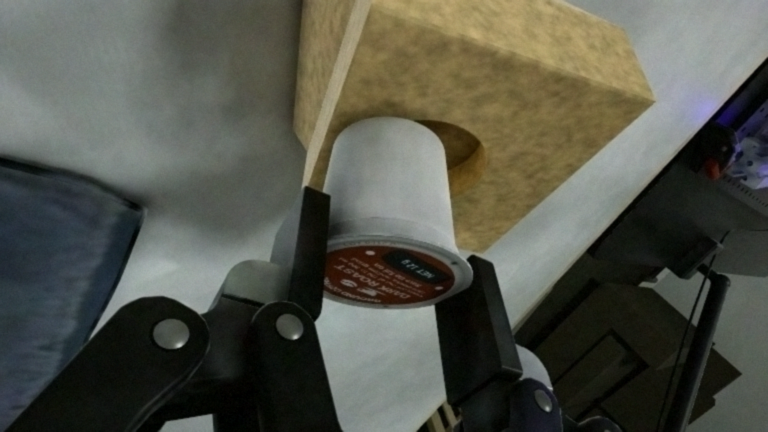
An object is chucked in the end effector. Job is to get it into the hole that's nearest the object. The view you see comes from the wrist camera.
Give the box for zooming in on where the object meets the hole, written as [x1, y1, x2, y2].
[250, 0, 640, 390]
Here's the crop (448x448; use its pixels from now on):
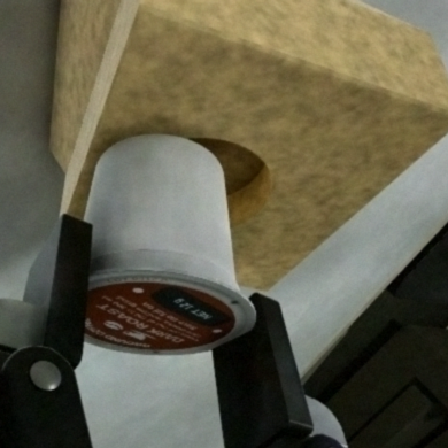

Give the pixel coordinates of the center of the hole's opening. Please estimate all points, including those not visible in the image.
(197, 191)

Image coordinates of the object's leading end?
(159, 177)

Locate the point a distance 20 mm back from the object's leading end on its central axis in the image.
(156, 235)

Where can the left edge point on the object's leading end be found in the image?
(95, 176)

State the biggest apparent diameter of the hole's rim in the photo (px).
149 px

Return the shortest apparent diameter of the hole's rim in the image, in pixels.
95 px

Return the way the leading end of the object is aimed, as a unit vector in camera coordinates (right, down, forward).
[0.05, -0.85, 0.52]

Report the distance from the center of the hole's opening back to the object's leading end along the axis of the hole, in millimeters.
1.6 mm

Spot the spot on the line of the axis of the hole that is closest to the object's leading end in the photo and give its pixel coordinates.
(197, 195)

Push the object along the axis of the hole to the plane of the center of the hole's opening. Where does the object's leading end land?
(159, 173)

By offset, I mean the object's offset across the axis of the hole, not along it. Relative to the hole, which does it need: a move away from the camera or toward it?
away

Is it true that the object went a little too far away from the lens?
No

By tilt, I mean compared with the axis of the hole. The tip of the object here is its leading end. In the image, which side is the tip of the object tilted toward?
Right

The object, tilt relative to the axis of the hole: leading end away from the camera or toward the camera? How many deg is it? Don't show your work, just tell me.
Toward, 2°

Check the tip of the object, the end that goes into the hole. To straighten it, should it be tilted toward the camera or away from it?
Away from it
